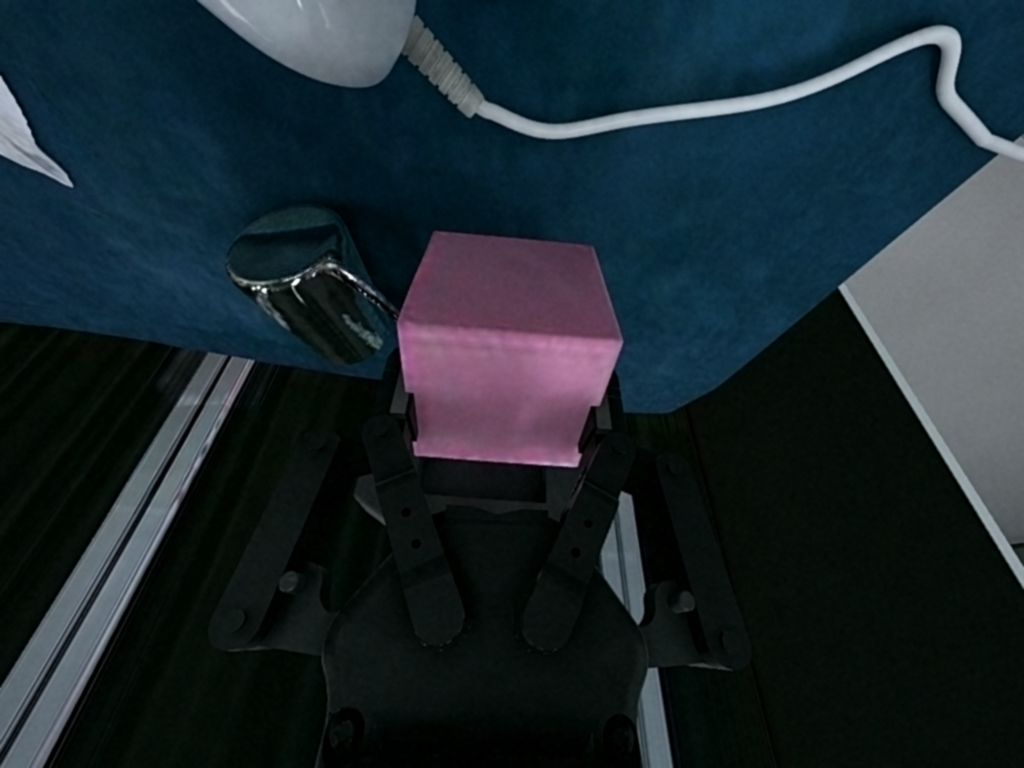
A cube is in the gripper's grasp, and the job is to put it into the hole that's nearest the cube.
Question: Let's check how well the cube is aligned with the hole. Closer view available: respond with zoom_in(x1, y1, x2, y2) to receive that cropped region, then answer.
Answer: zoom_in(350, 290, 670, 610)
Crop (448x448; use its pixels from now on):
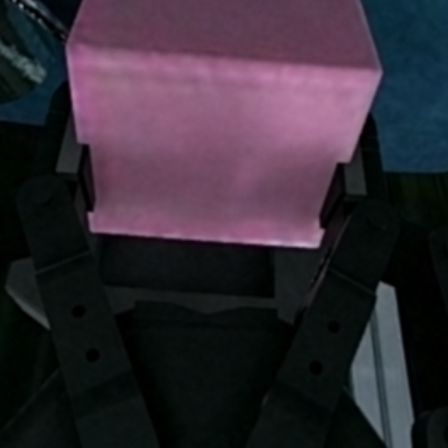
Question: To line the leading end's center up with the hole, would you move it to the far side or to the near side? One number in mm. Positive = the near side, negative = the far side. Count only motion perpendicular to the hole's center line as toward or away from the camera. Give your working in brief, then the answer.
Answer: Leading end at (209, 159), hole at (190, 208)
Gap along the axis ≈ 40.4 mm
Pushed straight in, it lands at (203, 208)
Its miss has a component of 1.1 px to the far side
Scale that way ≈ 2.21 px/mm
Offset = 1.1 / 2.21 = 0.5 mm
=> 0.5
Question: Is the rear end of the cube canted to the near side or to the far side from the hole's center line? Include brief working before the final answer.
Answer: If it were straight, the cube would be seen about 30° from end-on
It's seen about 43° from end-on
Its rear end leans 43 - 30 = 13° to the far side, so its leading end points to the near side
=> far side
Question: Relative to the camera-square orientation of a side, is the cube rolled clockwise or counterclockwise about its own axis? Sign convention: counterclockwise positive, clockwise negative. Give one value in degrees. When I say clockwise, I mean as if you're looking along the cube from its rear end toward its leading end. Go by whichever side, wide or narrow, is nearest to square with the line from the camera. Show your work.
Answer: Across its leading end, its midline runs from (109, 151) to (308, 166)
Square to the camera, that would run from (110, 148) to (308, 170)
So it's rolled about 3° counterclockwise
=> 3
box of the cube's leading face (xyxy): [89, 88, 318, 249]
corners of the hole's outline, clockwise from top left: (117, 131), (274, 145), (275, 298), (87, 285)
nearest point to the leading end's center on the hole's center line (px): (194, 159)
